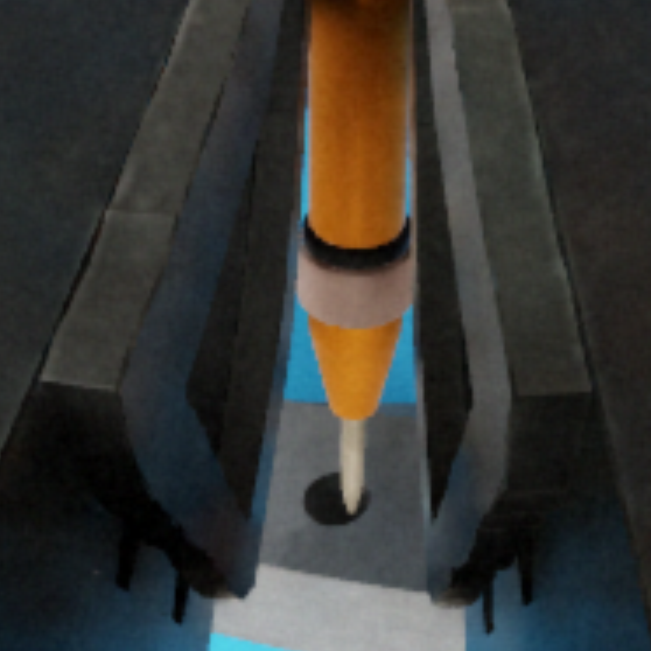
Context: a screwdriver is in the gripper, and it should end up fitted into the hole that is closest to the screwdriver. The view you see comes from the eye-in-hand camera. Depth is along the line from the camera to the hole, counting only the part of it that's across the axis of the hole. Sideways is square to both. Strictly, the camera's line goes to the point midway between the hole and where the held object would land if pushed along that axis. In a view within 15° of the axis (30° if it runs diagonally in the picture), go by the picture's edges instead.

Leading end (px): (351, 510)
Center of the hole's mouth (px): (336, 498)
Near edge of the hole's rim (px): (351, 522)
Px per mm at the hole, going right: 9.1
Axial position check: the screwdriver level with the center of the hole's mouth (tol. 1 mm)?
No
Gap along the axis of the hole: 7 mm
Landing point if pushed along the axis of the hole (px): (366, 532)
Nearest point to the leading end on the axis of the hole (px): (321, 476)
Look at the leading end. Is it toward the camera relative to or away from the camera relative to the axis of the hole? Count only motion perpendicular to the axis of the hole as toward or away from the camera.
Toward
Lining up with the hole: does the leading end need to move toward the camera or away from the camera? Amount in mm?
Away, 6 mm
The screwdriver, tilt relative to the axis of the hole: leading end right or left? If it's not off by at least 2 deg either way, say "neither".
Left
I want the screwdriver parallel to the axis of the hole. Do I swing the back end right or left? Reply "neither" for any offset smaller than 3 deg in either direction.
Left
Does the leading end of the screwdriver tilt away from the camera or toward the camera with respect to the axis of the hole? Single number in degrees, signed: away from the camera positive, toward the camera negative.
-7
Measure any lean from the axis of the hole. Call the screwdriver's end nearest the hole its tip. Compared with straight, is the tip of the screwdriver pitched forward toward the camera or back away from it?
The tip is pitched forward toward the camera.
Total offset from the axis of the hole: 6 mm
